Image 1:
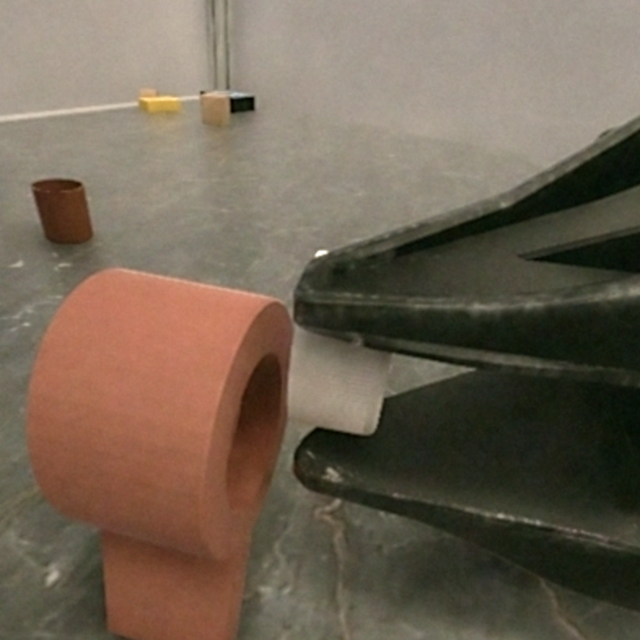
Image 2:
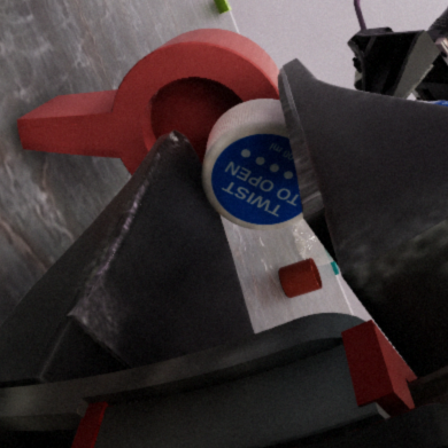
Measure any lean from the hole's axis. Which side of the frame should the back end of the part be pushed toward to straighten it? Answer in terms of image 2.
Left

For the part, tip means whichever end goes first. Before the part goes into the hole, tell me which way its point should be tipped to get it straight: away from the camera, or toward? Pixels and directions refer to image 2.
Away

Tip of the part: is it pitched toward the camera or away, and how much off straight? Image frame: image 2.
Toward, 3.1°

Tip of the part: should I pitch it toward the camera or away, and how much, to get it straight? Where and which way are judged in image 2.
Away, 3.1°

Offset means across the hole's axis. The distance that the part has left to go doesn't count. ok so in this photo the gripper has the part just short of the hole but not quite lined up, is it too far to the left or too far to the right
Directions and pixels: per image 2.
too far to the right

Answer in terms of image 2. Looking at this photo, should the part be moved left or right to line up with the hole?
It should be moved left.

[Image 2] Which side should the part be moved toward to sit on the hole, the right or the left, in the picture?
left
